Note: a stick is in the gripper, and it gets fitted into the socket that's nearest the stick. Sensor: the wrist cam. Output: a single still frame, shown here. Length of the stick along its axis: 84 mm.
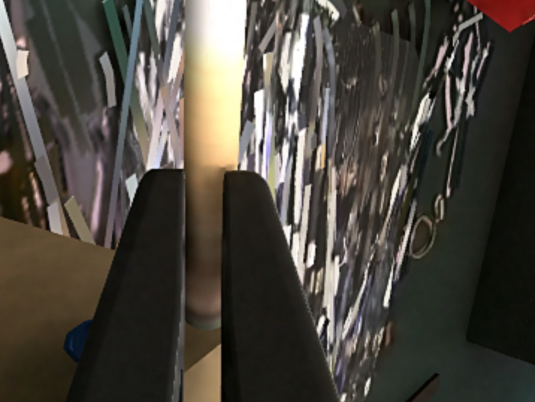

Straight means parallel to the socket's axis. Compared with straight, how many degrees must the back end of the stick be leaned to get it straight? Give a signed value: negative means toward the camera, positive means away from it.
+25°

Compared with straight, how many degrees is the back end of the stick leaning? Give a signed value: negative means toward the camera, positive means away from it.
-25°

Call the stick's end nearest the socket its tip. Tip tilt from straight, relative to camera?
25° away from the camera.

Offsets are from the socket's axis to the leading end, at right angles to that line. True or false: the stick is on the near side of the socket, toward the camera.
True

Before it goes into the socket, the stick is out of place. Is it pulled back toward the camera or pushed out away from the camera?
Pulled back

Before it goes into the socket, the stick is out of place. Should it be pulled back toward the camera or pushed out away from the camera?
Pushed out

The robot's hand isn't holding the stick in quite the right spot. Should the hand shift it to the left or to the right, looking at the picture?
It should shift it to the left.

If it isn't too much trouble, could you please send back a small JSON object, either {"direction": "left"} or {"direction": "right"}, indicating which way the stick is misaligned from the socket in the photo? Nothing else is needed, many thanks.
{"direction": "right"}
